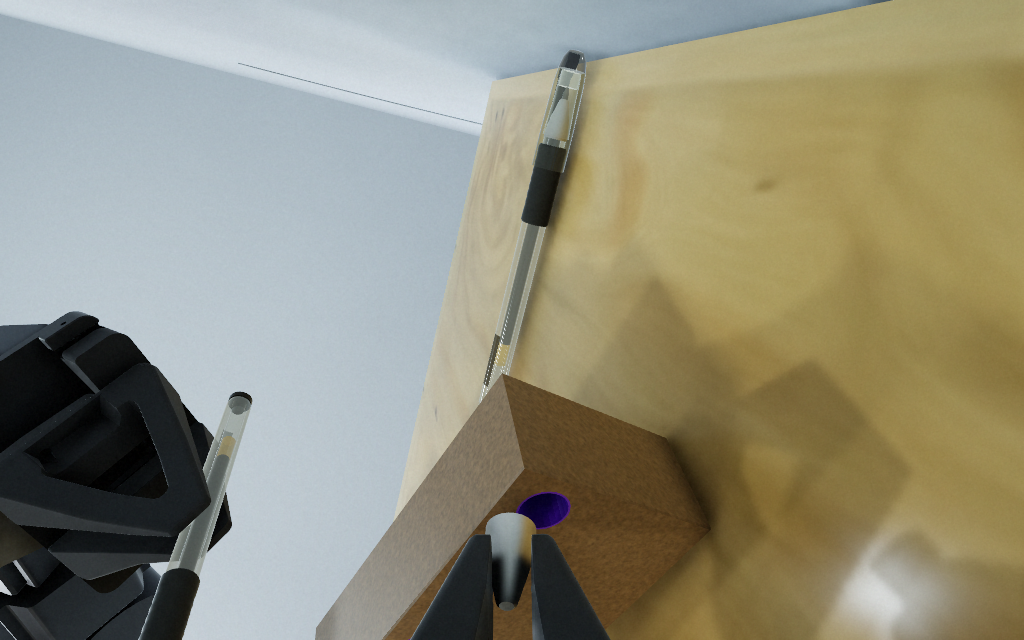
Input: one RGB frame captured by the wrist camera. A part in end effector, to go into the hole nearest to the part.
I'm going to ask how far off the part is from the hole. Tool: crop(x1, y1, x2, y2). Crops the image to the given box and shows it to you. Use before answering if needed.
crop(390, 450, 580, 640)
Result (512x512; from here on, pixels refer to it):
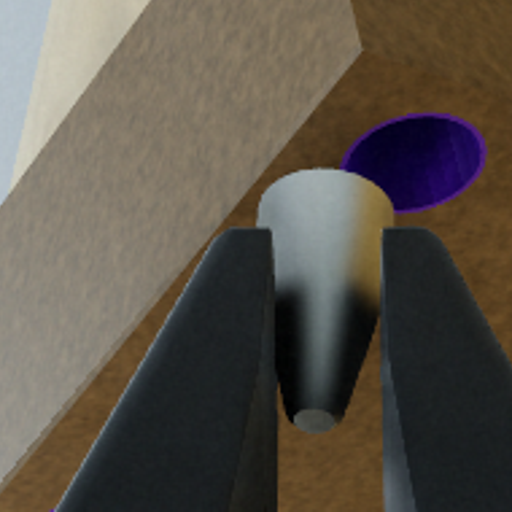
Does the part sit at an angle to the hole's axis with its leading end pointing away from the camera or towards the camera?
Away
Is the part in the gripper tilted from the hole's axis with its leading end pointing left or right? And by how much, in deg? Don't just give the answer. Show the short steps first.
Leading end at (326, 214)
10 mm back along its center line: (318, 352)
If it were straight, that would be at (352, 351)
The difference has a component of 33.4 px left
At about 16.84 px/mm, that's 33.4 / 16.84 = 2.0 mm
Its back end leans asin(2.0 / 10) = 12° that way, so its leading end points right
=> Right, 12°
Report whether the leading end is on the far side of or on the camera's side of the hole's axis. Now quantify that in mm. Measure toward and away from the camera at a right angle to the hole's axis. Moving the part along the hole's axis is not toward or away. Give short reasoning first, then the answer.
Leading end at (326, 214), hole at (413, 164)
Gap along the axis ≈ 4.8 mm
Pushed straight in, it lands at (314, 155)
Its miss has a component of 30.6 px towards the camera
Scale that way ≈ 9.71 px/mm
Offset = 30.6 / 9.71 = 3.2 mm
=> Camera's side, 3.2 mm
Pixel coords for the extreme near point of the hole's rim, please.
(404, 119)
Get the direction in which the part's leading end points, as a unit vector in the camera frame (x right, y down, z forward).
[0.05, -0.55, 0.83]
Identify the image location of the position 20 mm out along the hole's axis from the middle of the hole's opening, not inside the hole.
(481, 436)
